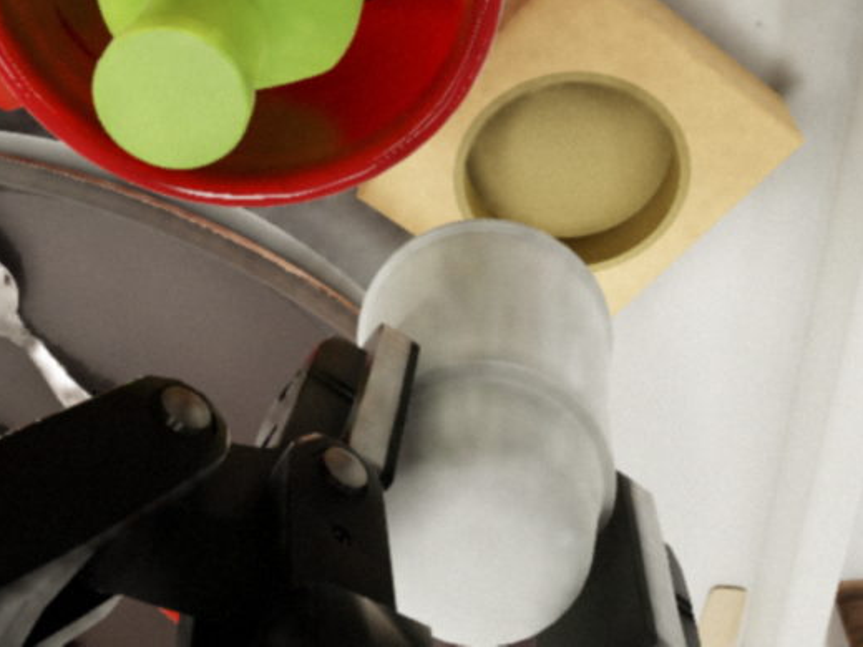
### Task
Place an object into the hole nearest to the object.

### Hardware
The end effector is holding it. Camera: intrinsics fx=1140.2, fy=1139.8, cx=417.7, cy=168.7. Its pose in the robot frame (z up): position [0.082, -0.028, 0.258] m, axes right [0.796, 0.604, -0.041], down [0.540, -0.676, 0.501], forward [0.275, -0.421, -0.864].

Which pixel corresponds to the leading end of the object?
(484, 337)
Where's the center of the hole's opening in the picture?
(571, 178)
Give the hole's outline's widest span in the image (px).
217
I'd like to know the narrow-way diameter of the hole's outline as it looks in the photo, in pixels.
184
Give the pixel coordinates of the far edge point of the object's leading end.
(495, 450)
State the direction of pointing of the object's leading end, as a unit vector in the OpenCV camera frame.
[0.07, -0.26, 0.96]
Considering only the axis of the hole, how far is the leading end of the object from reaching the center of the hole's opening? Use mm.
65.2 mm
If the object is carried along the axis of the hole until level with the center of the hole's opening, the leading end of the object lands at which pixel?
(482, 160)
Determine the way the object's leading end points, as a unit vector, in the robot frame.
[0.18, -0.19, -0.97]
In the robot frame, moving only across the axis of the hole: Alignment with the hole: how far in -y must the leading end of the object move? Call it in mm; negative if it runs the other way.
-9.2
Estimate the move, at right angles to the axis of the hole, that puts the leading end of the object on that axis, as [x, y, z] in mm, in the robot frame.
[19.2, 9.2, 0.0]
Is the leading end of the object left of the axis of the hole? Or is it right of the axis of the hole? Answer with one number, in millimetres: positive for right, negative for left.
-20.2
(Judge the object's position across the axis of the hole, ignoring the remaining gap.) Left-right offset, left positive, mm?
20.2 mm
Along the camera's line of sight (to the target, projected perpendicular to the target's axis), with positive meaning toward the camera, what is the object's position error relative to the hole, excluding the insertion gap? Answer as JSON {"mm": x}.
{"mm": 6.7}
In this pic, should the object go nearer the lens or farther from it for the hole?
Farther
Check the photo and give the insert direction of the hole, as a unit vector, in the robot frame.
[0.00, 0.00, -1.00]
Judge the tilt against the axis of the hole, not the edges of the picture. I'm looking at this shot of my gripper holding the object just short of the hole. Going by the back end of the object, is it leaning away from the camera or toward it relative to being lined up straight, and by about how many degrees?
Toward the camera, 15°
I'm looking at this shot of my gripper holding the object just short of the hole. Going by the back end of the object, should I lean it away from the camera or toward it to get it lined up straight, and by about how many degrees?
Away from the camera, 15°
